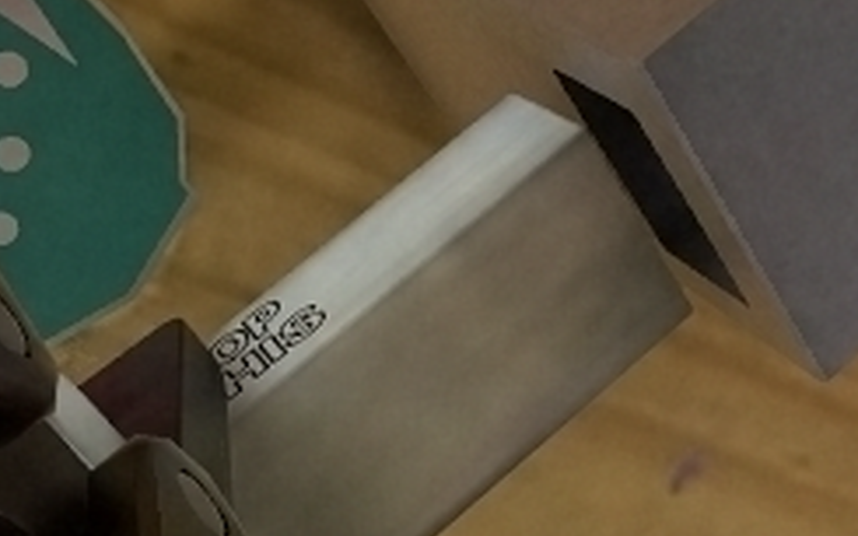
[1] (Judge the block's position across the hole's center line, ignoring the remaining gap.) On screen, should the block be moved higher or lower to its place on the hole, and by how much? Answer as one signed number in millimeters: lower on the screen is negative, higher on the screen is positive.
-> -1.9 mm
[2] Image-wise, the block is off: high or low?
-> High
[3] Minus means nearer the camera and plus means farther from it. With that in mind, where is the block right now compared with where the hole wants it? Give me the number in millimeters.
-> +5.9 mm
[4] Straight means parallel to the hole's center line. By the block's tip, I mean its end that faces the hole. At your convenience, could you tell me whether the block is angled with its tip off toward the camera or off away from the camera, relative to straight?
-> Away
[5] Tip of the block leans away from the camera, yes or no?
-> Yes
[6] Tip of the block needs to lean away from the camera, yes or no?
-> No
